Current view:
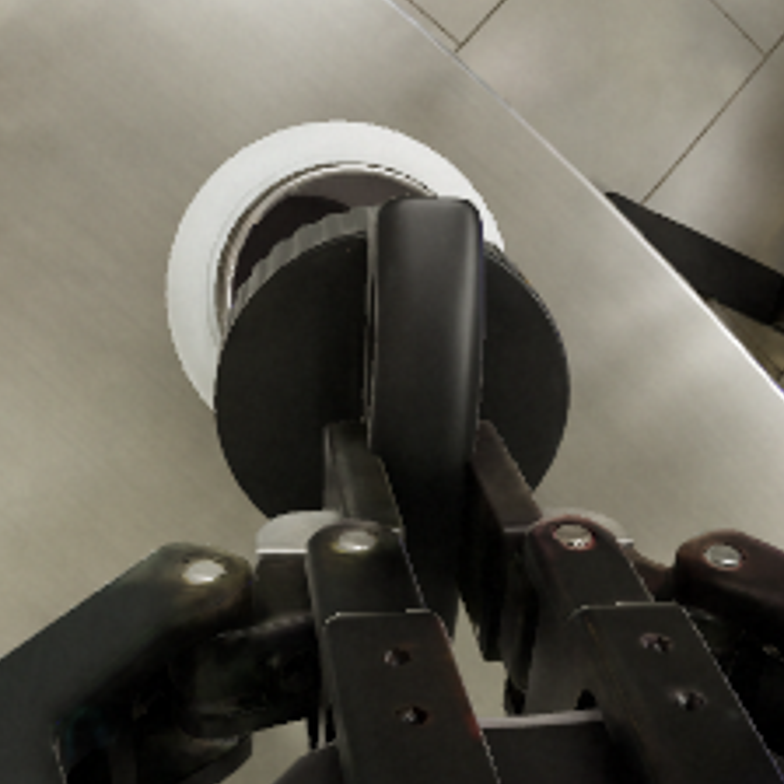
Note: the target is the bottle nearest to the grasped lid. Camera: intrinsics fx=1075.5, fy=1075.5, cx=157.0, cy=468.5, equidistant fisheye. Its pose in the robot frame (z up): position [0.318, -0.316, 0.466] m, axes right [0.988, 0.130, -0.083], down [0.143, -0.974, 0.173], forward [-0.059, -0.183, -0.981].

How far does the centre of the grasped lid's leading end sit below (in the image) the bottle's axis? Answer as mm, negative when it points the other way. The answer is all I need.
14
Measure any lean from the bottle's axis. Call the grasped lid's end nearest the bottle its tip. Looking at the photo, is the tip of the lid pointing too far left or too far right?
It's pointing too far right.
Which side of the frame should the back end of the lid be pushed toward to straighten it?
Right
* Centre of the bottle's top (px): (354, 296)
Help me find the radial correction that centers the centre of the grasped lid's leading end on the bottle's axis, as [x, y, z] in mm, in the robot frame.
[-6.2, 13.8, 0.0]
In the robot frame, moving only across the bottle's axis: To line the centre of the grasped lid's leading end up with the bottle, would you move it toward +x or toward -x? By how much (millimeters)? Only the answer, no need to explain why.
6 mm -x
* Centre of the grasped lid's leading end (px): (385, 369)
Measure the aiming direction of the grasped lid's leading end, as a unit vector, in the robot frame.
[-0.01, 0.27, -0.96]
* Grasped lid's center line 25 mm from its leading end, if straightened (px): (402, 380)
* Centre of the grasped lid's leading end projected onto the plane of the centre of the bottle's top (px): (372, 361)
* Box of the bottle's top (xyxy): [221, 163, 482, 426]
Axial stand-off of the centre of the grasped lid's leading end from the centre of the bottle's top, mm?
Unclear when looking along the axis: probably 9 to 34 mm. A look from the side would help.
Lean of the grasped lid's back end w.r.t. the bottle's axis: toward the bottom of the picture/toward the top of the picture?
Down
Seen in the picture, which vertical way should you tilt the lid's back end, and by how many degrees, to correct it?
Up, 15°
